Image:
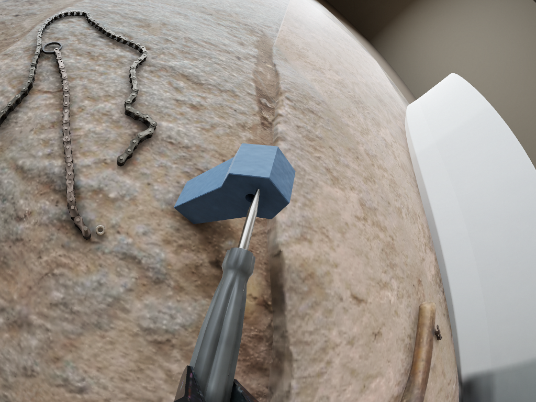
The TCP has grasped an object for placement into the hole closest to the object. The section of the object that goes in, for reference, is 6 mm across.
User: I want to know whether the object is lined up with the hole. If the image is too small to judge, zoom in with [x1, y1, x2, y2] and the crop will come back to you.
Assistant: [200, 150, 300, 250]
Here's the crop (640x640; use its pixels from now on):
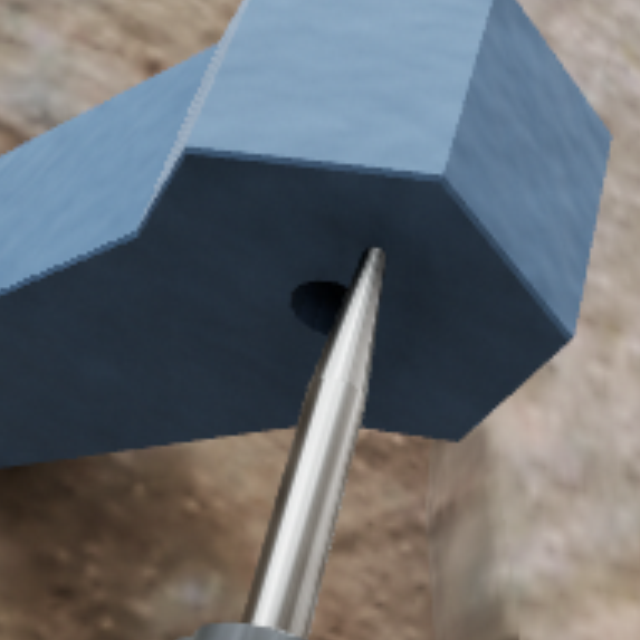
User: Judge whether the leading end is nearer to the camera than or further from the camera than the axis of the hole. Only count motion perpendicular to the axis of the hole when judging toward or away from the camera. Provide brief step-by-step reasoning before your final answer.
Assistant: Leading end at [375, 253], hole at [332, 310]
Gap along the axis ≈ 1.4 mm
Pushed straight in, it lands at [378, 244]
Its miss has a component of 76.3 px nearer to the camera
Scale that way ≈ 5.47 px/mm
Offset = 76.3 / 5.47 = 13.9 mm
Answer: Nearer
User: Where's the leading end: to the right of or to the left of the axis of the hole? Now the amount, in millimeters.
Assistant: Right, 2.6 mm
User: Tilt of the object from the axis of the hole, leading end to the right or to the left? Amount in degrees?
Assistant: Left, 1°
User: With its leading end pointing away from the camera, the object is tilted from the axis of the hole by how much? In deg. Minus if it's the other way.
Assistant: 6
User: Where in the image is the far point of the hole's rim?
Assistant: [325, 335]
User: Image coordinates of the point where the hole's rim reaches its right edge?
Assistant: [376, 323]
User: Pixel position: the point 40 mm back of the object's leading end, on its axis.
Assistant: [295, 555]
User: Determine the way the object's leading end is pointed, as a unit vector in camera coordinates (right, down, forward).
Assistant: [0.16, -0.71, 0.68]
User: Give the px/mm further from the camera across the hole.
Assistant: 5.1
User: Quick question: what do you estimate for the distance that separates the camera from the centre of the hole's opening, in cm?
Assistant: 18.1 cm
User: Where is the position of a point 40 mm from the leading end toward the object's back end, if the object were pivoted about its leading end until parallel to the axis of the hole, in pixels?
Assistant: [278, 576]
